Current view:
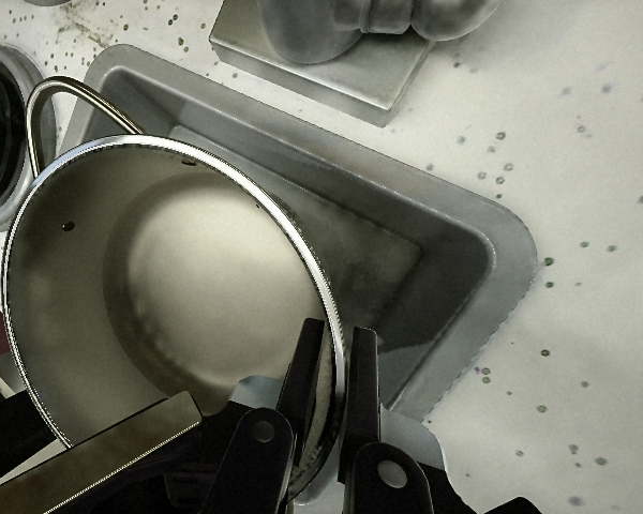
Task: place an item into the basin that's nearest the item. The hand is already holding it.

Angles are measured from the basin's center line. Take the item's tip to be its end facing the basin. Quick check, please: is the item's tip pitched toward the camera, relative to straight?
Yes

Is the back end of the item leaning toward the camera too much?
No

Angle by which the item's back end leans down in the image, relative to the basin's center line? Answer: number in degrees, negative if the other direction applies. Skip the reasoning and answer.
+6

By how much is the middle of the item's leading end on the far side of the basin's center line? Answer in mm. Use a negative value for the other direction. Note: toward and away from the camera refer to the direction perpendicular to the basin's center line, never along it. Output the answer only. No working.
-11

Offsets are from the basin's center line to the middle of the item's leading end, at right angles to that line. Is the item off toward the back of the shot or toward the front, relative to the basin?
Toward the front

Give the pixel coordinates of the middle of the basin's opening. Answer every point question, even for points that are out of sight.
[199, 271]

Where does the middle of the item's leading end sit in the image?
[213, 291]

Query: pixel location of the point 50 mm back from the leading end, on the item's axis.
[153, 331]

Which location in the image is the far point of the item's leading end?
[139, 313]

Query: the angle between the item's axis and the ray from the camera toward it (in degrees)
31°

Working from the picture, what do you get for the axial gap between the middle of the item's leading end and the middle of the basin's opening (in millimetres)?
12 mm

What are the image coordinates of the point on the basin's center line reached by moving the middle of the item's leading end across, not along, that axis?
[189, 273]

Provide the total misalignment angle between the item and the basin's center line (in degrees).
7°
